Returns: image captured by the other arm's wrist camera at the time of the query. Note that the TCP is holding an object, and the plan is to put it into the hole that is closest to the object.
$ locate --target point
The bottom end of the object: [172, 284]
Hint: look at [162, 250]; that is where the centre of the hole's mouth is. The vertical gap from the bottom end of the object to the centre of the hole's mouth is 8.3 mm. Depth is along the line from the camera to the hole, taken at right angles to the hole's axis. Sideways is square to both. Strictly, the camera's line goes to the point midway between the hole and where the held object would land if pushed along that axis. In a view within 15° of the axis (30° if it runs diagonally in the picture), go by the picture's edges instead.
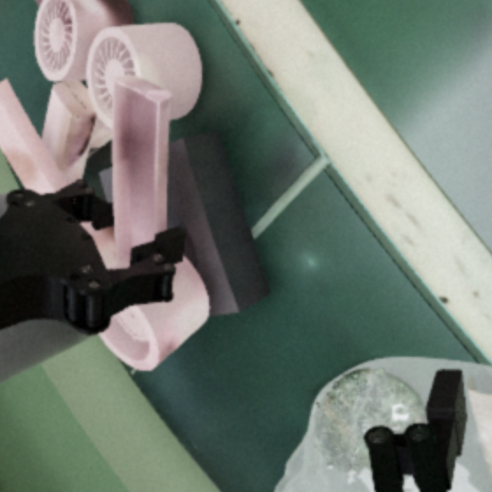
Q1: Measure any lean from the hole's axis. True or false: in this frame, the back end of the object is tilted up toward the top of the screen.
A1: False
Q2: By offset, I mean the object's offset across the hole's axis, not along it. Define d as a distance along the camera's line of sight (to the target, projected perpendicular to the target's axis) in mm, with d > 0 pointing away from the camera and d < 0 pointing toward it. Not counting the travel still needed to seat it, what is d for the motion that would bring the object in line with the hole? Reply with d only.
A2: 5.8
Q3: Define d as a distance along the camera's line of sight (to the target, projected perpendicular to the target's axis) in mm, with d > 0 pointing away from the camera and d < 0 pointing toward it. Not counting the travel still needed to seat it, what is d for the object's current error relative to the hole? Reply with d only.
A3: -5.8
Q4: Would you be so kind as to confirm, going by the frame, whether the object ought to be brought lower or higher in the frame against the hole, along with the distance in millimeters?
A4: Higher, 21.5 mm
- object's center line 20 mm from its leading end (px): [151, 301]
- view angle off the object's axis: 56 degrees
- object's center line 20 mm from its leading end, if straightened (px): [149, 296]
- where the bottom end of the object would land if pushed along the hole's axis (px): [181, 280]
